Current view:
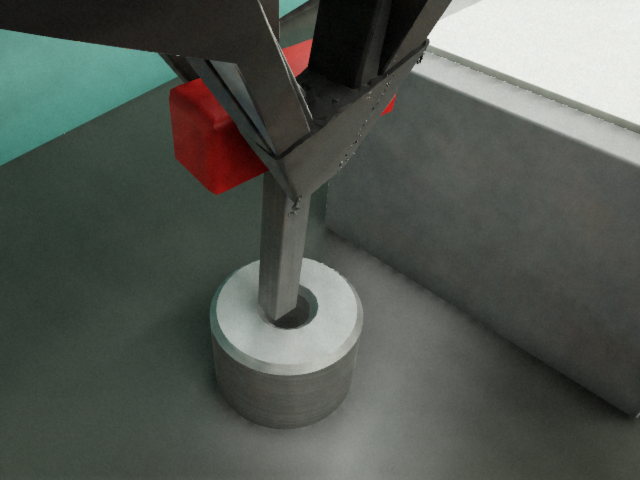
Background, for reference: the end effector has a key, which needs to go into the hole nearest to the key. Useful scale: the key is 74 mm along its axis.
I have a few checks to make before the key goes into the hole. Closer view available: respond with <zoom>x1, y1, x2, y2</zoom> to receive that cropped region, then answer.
<zoom>190, 200, 380, 390</zoom>
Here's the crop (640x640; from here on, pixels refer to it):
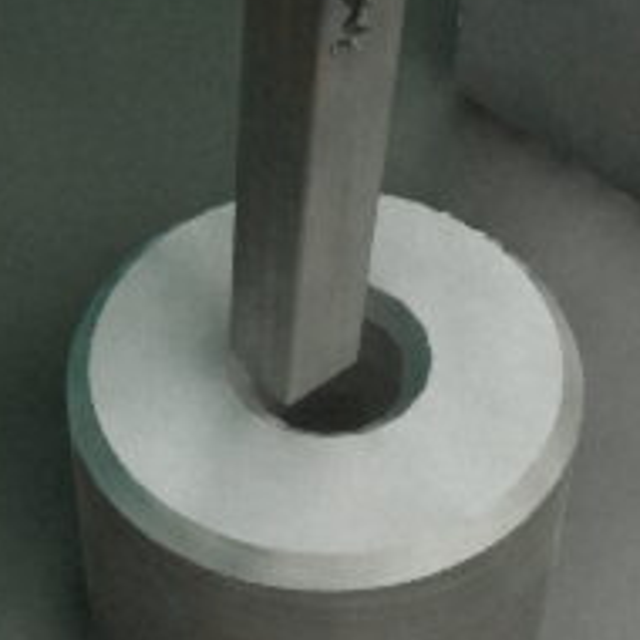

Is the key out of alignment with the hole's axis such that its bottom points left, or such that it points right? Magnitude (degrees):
2.5° left

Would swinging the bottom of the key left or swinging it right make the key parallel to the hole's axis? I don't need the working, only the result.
right

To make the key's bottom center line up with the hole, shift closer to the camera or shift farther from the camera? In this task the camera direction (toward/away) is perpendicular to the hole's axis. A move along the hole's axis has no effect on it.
farther

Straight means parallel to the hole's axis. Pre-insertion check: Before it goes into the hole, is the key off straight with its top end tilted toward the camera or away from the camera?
Its top end is tilted 5.7° toward the camera.

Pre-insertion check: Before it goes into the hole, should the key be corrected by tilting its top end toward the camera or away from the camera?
Its top end should be tilted 5.7° away from the camera.

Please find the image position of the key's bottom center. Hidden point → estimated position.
(293, 354)

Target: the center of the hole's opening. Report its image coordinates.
(328, 354)

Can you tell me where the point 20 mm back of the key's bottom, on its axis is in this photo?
(307, 198)

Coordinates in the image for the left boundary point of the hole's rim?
(230, 352)

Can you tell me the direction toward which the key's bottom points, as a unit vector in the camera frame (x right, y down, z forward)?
[-0.11, 0.66, 0.74]

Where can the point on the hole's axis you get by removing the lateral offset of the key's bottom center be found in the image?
(329, 319)

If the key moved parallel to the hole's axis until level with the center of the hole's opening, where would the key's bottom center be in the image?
(292, 388)

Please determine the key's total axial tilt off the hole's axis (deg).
6.2
